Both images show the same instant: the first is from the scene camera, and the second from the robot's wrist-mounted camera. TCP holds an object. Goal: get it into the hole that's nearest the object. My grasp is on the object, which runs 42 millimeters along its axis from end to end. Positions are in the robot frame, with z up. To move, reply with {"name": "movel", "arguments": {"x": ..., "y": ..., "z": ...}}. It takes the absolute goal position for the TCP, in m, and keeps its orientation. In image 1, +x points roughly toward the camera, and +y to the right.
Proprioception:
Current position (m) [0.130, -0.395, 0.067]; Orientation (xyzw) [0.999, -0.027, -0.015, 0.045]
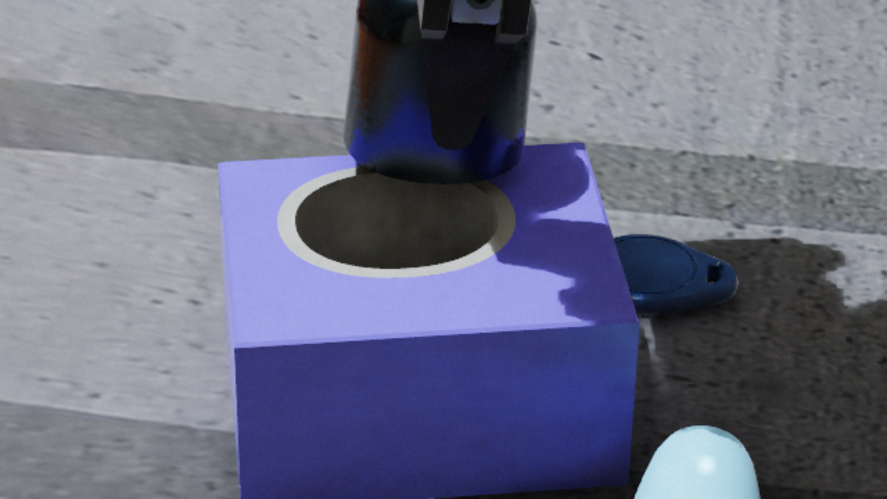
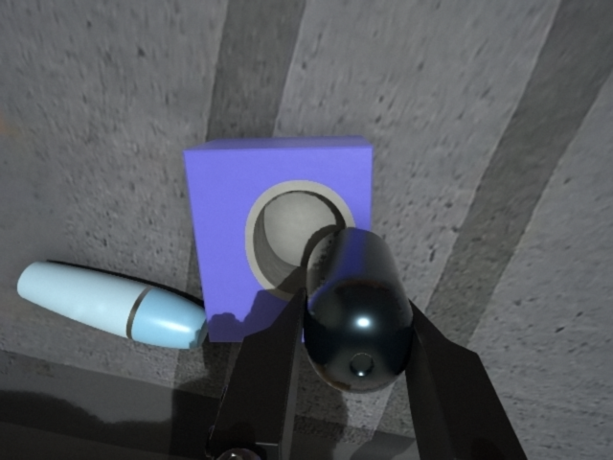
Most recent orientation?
[0.999, -0.027, -0.015, 0.045]
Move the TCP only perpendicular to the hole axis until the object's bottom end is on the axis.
{"name": "movel", "arguments": {"x": 0.148, "y": -0.405, "z": 0.067}}
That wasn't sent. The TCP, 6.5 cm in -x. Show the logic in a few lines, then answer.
Now at [0.130, -0.395, 0.067]
Move by [-0.065, 0.000, 0.000]
x: 0.130 - 0.065 = 0.065
y: -0.395 + 0.000 = -0.395
z: 0.067 + 0.000 = 0.067
Final answer: {"name": "movel", "arguments": {"x": 0.065, "y": -0.395, "z": 0.067}}
